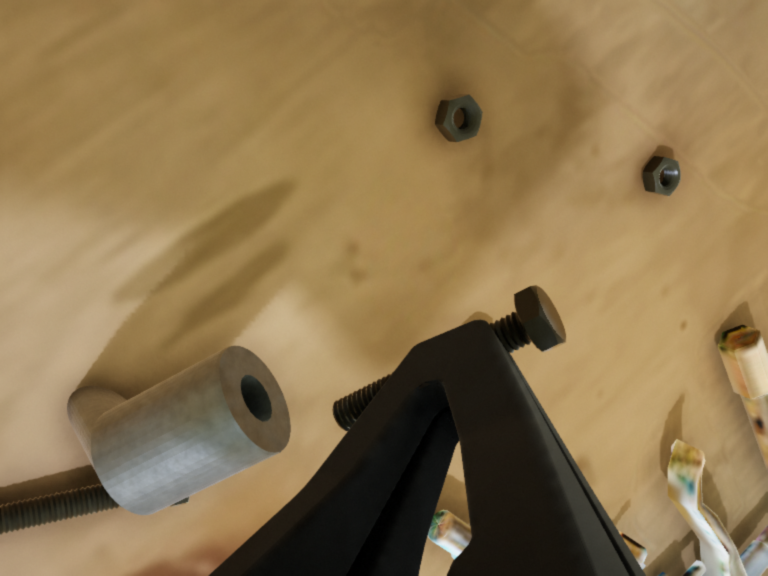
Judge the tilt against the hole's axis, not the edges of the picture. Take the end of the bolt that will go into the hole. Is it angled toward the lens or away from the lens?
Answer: Away from the lens
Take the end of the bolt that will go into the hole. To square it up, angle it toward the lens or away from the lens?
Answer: Toward the lens
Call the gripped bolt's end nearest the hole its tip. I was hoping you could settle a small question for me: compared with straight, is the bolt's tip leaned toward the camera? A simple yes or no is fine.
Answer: No
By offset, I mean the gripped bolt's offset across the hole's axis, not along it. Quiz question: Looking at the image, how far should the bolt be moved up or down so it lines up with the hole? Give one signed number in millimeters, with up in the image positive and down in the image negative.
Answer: +9.5 mm
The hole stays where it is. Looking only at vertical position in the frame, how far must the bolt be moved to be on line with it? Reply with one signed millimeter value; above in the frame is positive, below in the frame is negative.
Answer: +9.5 mm
